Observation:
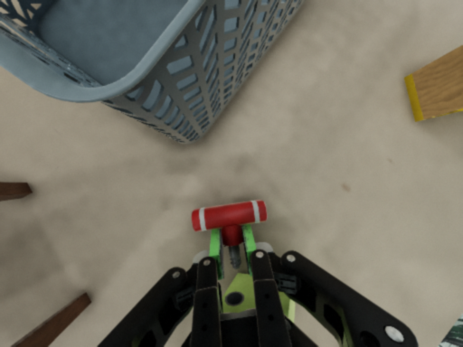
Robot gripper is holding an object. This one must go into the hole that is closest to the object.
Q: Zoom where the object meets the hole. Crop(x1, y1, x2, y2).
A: crop(180, 220, 280, 320)
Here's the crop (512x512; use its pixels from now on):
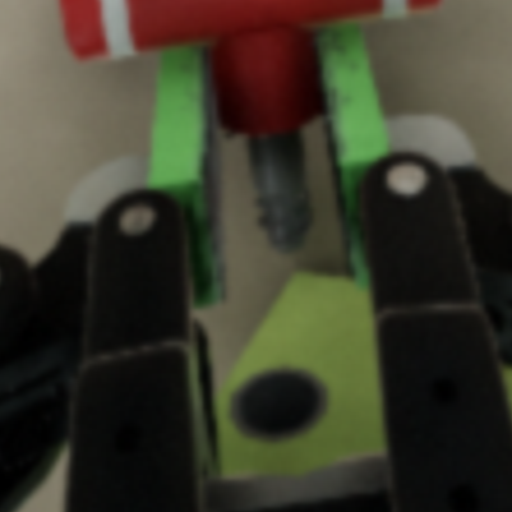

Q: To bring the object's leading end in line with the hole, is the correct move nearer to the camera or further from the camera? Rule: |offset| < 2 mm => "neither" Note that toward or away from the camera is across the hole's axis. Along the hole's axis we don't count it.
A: nearer

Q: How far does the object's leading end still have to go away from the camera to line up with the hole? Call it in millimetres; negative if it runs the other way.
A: -6.1

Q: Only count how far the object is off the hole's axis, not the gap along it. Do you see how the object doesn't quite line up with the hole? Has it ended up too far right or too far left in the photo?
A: It's ended up too far right.

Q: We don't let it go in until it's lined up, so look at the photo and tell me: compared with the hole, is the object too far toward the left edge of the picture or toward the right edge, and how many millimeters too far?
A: Toward the right edge, 4.8 mm
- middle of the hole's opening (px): [278, 402]
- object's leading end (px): [289, 246]
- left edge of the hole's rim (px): [237, 408]
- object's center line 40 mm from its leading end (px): [258, 16]
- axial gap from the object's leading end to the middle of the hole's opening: 21.7 mm
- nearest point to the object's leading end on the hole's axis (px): [263, 270]
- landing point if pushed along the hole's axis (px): [303, 371]
